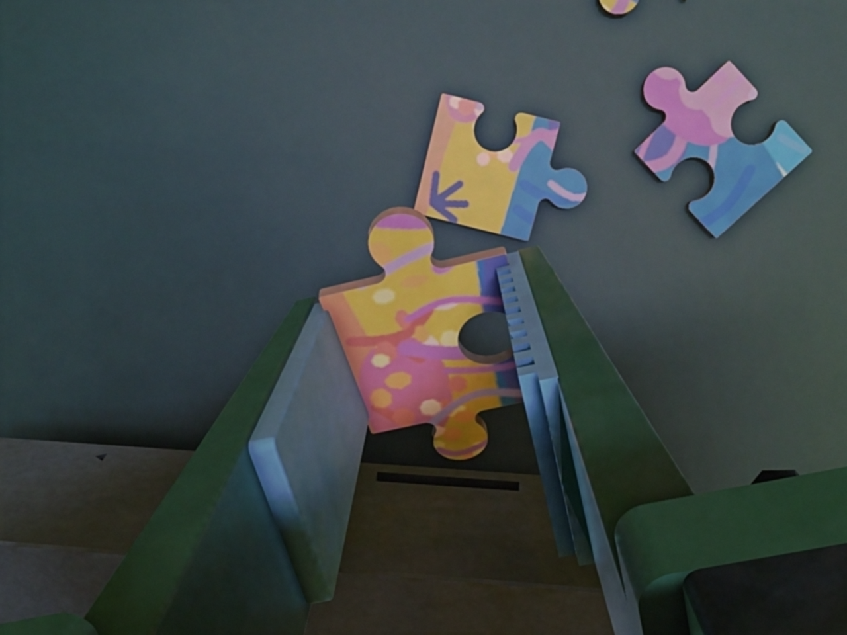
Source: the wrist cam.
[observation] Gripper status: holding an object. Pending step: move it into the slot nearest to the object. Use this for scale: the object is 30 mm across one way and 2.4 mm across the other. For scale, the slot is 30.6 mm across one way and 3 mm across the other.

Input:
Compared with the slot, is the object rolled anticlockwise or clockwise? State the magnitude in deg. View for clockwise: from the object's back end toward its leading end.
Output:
anticlockwise, 6.2°
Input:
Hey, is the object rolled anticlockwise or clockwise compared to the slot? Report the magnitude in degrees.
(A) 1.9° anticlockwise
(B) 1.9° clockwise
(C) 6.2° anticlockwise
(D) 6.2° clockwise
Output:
C
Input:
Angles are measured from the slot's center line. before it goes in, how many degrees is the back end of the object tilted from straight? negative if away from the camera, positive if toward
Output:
+7.7°
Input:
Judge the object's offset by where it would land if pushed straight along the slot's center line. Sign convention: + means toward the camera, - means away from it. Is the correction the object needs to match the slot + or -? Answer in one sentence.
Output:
The correction is -.
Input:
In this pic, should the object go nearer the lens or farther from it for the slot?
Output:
Farther
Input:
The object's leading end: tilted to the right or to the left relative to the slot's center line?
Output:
right
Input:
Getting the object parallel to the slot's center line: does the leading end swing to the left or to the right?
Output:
left
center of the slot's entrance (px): [447, 481]
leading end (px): [465, 454]
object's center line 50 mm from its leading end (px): [394, 219]
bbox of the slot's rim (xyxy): [375, 471, 519, 491]
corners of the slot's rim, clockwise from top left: [377, 471], [519, 481], [519, 491], [375, 480]
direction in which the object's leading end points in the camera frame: [0.24, 0.80, 0.55]
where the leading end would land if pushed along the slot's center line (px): [461, 528]
